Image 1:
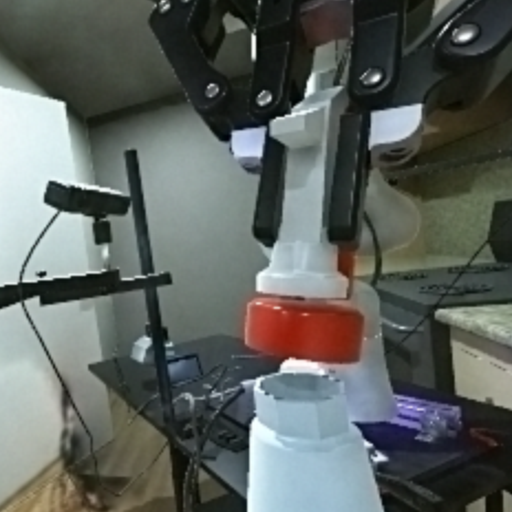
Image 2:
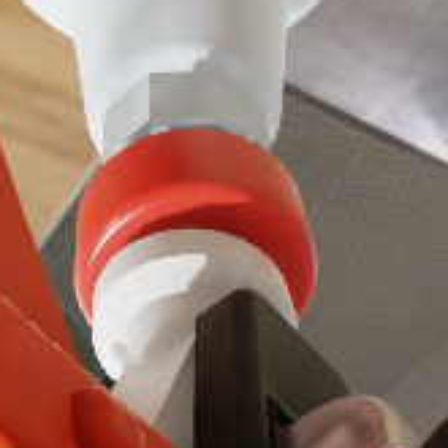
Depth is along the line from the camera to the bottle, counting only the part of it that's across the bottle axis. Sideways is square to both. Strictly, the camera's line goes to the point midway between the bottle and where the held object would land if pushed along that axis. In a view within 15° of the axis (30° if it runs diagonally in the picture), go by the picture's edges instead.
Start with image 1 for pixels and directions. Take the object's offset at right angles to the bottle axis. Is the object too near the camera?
No
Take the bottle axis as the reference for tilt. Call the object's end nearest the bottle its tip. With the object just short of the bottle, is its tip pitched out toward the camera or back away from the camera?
Out toward the camera
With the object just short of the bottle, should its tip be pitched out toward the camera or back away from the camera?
Back away from the camera
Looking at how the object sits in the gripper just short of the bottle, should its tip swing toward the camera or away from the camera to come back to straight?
Its tip should swing 6.0° away from the camera.
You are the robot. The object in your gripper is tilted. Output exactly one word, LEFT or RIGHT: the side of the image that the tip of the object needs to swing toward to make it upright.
RIGHT
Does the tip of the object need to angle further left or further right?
Further right
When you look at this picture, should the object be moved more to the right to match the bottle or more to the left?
left
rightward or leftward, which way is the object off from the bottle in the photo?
rightward
